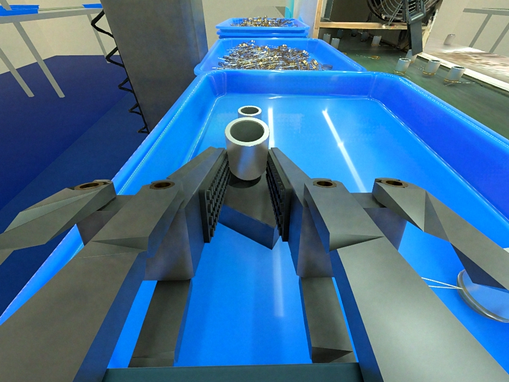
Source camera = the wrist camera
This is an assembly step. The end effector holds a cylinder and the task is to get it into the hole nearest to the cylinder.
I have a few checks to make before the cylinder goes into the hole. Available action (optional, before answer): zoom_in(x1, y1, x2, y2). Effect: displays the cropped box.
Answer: zoom_in(200, 90, 320, 210)
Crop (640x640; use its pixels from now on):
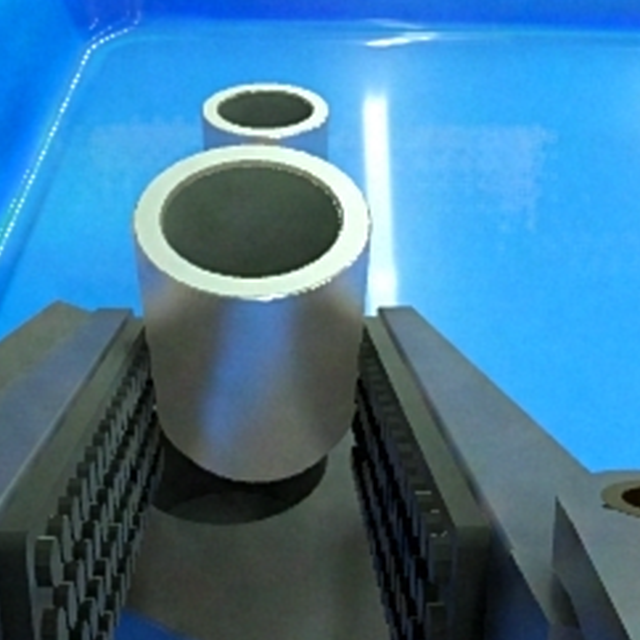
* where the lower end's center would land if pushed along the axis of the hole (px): [258, 480]
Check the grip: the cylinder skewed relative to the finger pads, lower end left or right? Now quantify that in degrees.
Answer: 0°
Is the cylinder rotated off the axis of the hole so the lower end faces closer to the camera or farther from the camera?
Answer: farther
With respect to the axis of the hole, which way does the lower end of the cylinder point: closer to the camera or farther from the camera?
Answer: farther
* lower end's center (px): [256, 417]
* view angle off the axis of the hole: 51°
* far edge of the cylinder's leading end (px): [253, 357]
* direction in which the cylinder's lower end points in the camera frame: [-0.01, 0.58, 0.81]
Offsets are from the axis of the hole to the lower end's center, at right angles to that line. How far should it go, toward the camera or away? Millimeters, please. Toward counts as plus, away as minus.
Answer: -5.2 mm
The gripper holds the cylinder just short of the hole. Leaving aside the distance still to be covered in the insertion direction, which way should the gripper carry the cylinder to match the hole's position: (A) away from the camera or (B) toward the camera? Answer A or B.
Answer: A
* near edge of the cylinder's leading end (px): [259, 483]
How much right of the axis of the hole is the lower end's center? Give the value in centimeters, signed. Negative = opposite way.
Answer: 0.41
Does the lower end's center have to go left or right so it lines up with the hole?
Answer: left
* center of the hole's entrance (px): [227, 456]
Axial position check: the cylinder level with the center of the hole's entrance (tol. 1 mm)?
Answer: no
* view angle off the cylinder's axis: 42°
